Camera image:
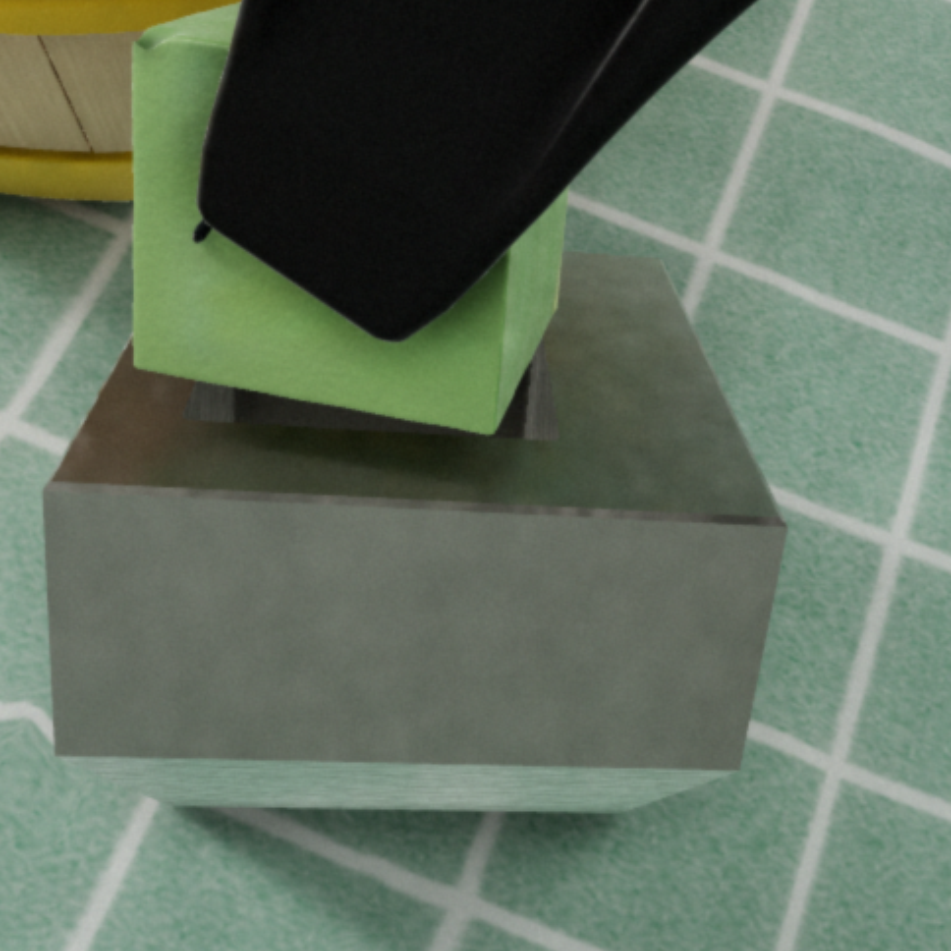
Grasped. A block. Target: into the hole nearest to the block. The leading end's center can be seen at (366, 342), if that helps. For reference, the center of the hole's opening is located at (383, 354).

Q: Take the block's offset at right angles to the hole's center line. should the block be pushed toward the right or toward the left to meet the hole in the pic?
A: toward the right

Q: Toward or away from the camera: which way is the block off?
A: Toward the camera

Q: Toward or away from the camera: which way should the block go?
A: Away from the camera

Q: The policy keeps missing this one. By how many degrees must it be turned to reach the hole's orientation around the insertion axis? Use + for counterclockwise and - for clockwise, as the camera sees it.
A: 14°

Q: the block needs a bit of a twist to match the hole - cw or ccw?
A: ccw

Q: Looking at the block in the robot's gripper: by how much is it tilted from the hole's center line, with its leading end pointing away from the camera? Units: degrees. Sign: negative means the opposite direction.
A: -1

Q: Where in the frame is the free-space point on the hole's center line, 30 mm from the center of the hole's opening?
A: (399, 90)

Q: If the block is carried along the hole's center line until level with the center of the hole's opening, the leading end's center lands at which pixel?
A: (364, 393)

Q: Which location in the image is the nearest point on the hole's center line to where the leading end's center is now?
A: (386, 306)
